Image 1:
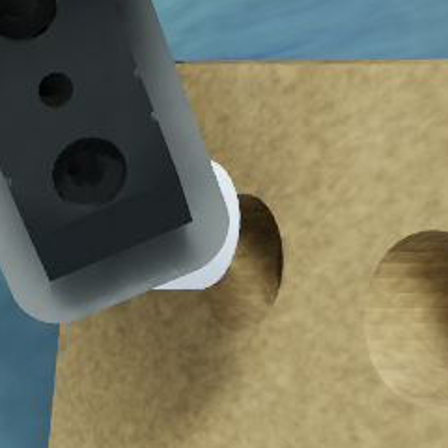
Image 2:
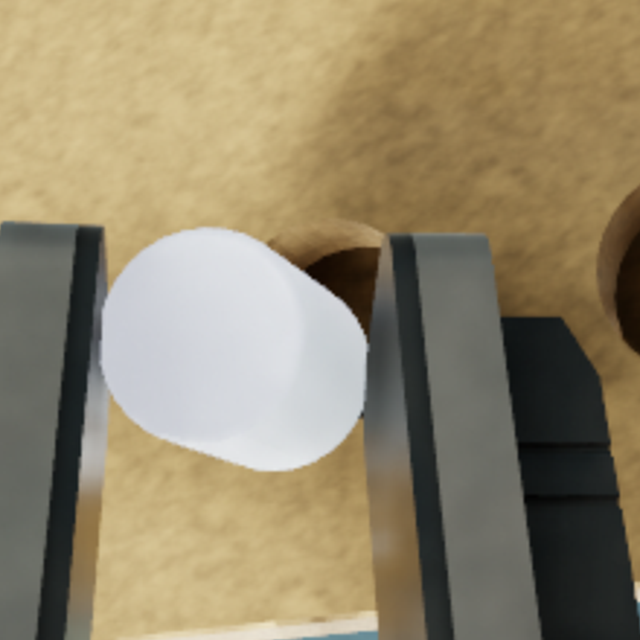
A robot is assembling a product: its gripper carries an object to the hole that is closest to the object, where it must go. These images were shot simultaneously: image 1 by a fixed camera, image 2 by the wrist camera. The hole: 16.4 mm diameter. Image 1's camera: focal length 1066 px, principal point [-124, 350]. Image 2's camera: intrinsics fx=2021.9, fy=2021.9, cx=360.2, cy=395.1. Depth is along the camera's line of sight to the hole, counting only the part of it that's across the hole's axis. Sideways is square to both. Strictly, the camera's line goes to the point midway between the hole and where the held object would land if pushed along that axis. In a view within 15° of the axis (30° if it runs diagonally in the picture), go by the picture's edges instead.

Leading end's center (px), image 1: [204, 224]
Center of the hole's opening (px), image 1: [238, 263]
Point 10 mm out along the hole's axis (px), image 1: [164, 263]
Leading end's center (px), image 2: [278, 374]
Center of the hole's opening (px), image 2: [326, 321]
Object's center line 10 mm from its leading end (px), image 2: [239, 354]
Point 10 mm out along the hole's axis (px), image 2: [291, 300]
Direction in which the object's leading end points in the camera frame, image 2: [0.24, 0.13, 0.96]
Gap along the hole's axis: 6.9 mm
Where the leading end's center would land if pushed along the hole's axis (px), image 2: [303, 386]
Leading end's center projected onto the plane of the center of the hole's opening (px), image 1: [256, 225]
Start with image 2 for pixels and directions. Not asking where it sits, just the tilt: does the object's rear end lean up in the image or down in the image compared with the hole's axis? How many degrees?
1 deg up
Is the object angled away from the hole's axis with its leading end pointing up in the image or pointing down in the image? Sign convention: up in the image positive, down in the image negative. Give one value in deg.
-1
